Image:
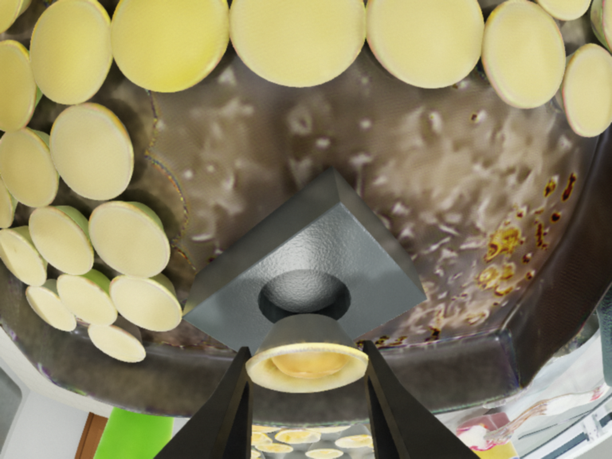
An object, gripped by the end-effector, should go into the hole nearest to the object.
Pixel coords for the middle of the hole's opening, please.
[304, 303]

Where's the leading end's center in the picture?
[306, 330]

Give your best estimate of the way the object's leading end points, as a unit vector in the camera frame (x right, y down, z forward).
[-0.03, -0.69, 0.72]

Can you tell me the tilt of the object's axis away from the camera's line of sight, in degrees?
62

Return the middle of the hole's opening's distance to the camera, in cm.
16.0 cm

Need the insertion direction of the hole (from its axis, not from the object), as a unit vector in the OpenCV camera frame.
[-0.02, -0.57, 0.82]

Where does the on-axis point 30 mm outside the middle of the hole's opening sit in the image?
[305, 353]

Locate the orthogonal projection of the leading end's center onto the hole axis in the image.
[304, 330]

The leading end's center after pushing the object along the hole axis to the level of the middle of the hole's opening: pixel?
[305, 303]

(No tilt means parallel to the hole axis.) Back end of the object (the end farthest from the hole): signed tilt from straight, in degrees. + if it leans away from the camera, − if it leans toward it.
9°
